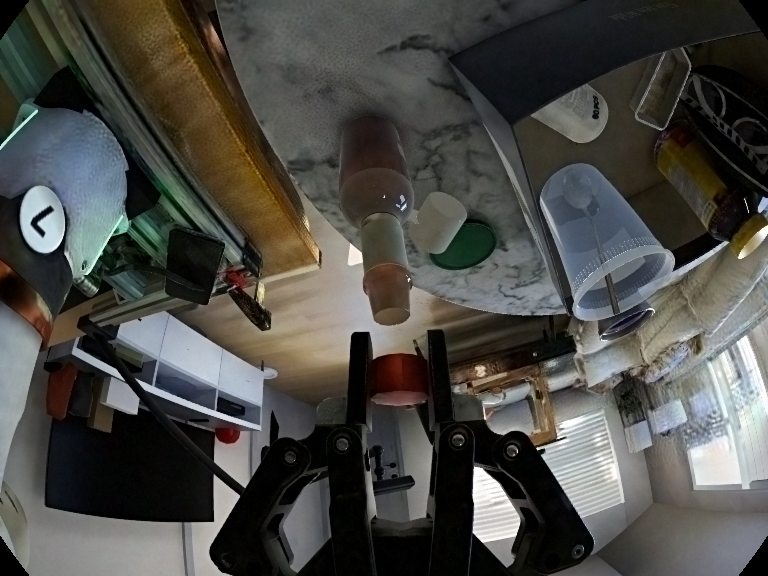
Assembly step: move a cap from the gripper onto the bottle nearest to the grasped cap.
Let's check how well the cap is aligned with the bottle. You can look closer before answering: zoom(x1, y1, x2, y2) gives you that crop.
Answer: zoom(340, 260, 510, 430)
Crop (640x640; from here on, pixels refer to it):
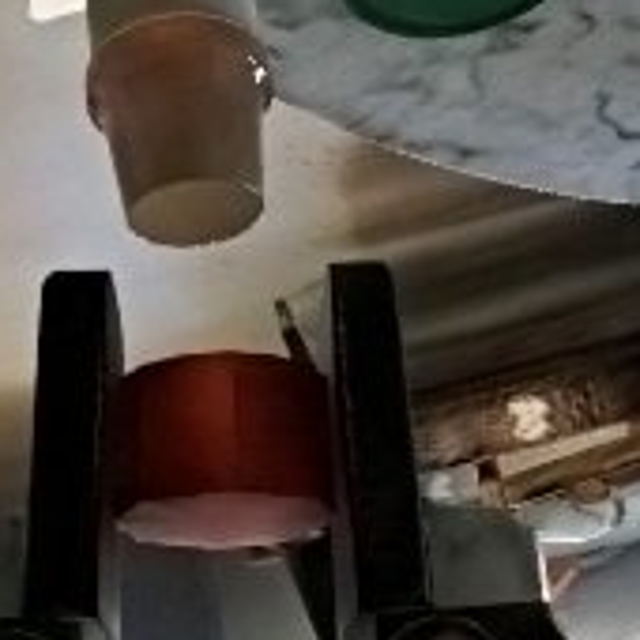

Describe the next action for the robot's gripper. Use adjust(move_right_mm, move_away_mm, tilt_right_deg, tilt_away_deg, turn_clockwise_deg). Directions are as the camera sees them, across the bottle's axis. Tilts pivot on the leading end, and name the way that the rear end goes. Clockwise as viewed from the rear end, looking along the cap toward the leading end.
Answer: adjust(-0.4, 10.9, 5, 1, 0)
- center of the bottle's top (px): [195, 215]
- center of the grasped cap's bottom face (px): [220, 394]
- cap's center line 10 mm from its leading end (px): [222, 481]
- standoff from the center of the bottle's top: 28.8 mm
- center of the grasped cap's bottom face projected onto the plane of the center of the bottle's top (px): [193, 172]
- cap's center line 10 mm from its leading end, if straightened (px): [231, 481]
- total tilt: 5 degrees
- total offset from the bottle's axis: 10.9 mm
